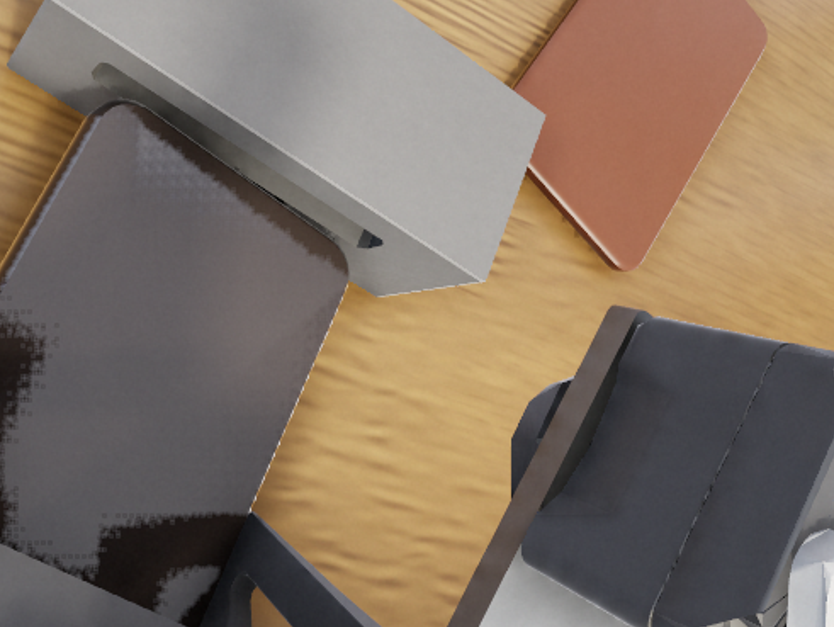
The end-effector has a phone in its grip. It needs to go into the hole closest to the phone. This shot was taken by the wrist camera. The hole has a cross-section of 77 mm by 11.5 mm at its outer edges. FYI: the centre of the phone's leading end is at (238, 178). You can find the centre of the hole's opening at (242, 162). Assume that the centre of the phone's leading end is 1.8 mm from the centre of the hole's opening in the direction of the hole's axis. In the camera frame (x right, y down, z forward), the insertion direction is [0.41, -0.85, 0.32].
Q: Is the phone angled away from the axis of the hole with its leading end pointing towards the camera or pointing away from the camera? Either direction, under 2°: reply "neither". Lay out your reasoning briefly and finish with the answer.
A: If it were straight, the phone would be seen about 68° from end-on
It's seen about 69° from end-on
Its tail end leans 69 - 68 = 1° away from the camera, so its leading end points towards the camera
So: neither
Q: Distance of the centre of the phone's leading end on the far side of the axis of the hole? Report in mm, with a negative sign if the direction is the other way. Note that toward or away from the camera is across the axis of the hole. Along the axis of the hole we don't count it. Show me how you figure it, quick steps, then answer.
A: Leading end at (238, 178), hole at (242, 162)
Gap along the axis ≈ 1.8 mm
Pushed straight in, it lands at (241, 171)
Its miss has a component of 8.8 px away from the camera
Scale that way ≈ 1.72 px/mm
Offset = 8.8 / 1.72 = 5.1 mm
So: 5.1
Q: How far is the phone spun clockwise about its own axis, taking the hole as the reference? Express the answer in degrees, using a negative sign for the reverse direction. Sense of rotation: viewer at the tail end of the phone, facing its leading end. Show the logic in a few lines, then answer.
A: Across its leading end, its midline runs from (122, 95) to (341, 251)
Matched to the hole, that would run from (116, 99) to (349, 249)
So it's rolled about 6° clockwise
So: 6
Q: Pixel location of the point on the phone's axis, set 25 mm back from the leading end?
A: (191, 272)
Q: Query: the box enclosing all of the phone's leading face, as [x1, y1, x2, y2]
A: [119, 96, 345, 250]
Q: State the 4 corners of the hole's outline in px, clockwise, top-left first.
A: (102, 59), (388, 243), (361, 250), (87, 75)
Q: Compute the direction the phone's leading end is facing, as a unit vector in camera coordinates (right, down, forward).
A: [0.42, -0.85, 0.31]
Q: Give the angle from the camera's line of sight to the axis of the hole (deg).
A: 67
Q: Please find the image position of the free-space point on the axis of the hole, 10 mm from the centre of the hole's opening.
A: (223, 199)
